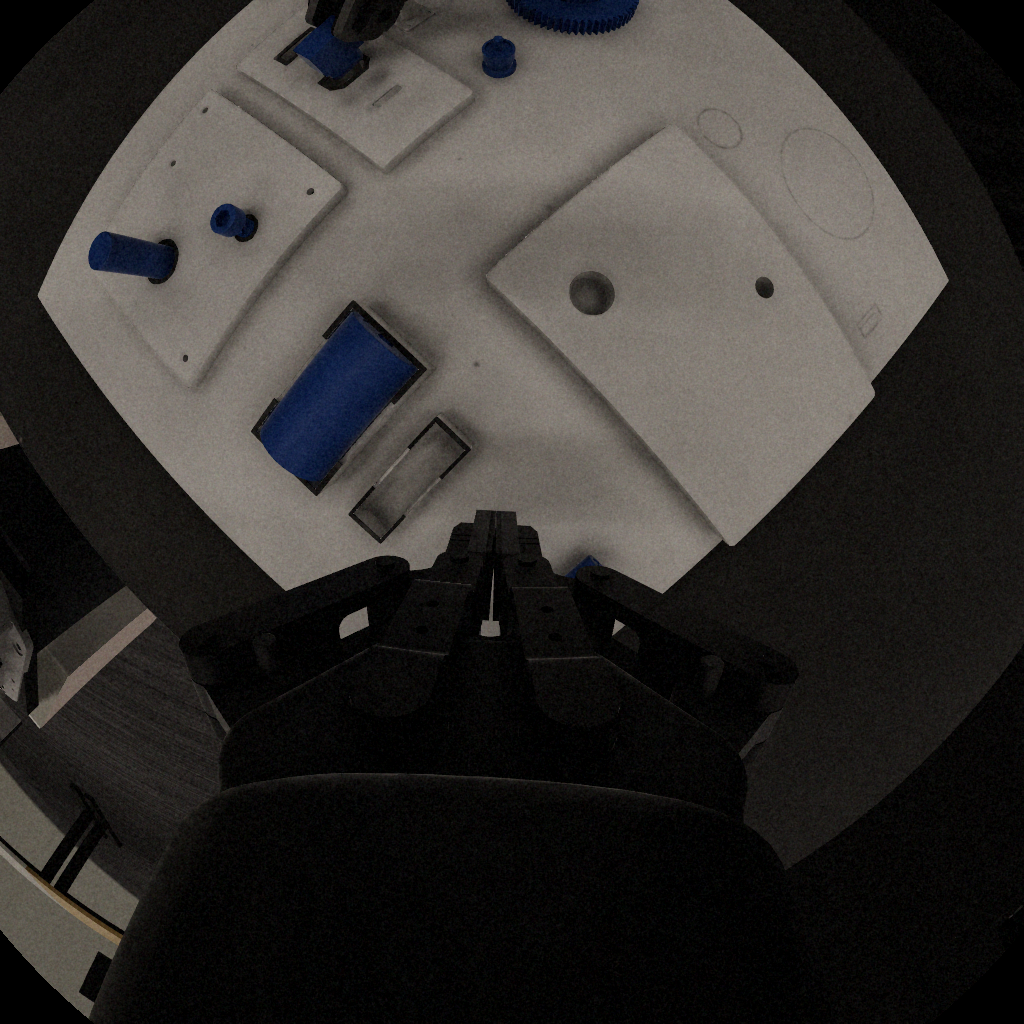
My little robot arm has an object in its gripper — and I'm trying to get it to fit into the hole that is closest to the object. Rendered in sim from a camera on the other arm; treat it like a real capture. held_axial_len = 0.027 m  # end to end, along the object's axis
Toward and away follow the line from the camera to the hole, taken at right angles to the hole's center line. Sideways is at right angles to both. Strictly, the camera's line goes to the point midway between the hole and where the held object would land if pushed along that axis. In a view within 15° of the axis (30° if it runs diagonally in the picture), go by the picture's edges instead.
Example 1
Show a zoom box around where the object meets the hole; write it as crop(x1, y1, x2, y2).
crop(310, 0, 410, 100)
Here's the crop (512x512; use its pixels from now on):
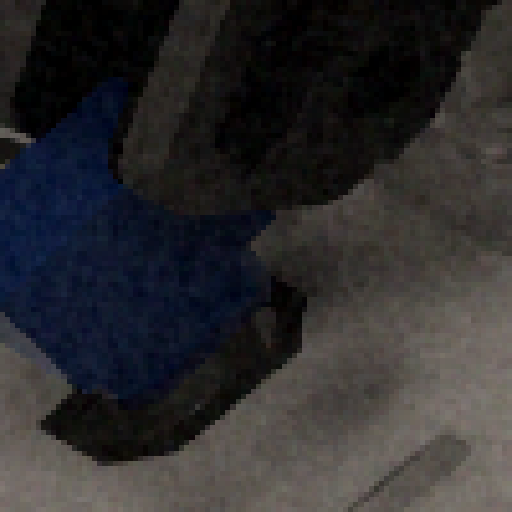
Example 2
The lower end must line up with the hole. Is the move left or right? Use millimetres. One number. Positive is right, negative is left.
-1.6
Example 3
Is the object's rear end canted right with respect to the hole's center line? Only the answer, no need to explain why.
No
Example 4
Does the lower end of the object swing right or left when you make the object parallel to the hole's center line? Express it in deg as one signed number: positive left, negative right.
6
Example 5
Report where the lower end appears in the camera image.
(187, 334)
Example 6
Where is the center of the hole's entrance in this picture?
(185, 368)
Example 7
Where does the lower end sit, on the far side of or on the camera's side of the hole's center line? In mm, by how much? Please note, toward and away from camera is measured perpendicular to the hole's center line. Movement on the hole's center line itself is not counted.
Far side, 0.3 mm
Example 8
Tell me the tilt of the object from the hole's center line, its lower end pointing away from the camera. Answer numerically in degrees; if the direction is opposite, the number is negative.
1
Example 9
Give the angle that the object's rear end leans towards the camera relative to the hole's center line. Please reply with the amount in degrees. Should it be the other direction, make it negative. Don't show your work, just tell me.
1
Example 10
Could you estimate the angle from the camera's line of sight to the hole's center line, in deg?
42°
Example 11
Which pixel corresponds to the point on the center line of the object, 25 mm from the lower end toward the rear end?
(61, 195)
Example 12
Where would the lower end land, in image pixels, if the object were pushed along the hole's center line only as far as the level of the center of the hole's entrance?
(201, 357)
